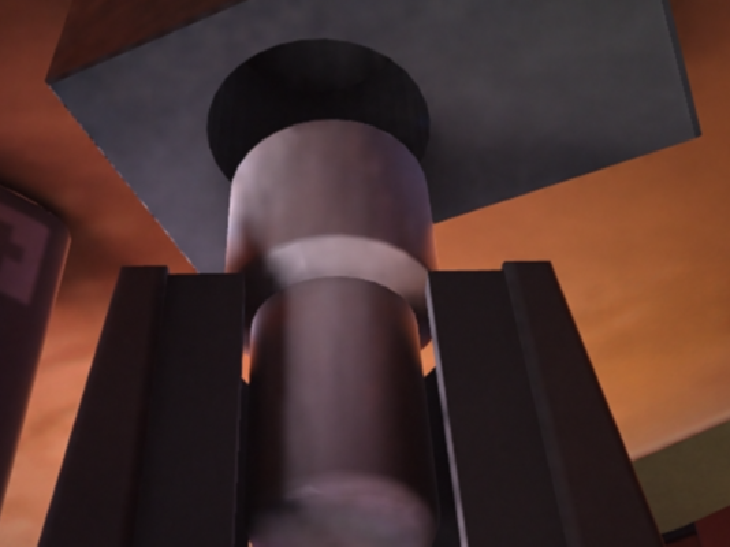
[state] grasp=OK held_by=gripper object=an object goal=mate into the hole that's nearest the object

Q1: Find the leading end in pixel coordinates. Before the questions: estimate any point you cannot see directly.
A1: (328, 193)

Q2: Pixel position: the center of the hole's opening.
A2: (318, 134)

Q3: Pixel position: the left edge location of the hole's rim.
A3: (207, 136)

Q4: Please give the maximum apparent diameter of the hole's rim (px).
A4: 222

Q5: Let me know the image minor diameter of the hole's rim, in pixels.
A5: 175

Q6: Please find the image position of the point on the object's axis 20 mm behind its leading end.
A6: (333, 316)

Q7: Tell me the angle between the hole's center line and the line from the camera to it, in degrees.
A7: 38

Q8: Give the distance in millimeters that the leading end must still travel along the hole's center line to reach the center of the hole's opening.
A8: 4.1 mm

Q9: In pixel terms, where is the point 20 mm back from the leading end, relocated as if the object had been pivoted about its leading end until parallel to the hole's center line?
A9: (331, 316)

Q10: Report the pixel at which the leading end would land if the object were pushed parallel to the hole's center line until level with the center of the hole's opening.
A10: (328, 172)

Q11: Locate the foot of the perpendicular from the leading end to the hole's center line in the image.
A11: (318, 155)

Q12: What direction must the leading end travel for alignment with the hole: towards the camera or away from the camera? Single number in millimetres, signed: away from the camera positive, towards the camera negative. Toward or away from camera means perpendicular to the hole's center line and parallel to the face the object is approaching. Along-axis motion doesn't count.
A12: -6.2

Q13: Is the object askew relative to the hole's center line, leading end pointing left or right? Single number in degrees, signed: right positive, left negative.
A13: -1

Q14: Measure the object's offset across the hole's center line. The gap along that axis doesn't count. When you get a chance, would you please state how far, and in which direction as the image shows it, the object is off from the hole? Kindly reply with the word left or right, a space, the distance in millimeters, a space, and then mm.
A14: right 1.1 mm

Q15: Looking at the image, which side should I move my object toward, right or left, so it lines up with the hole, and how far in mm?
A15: Left, 1.1 mm
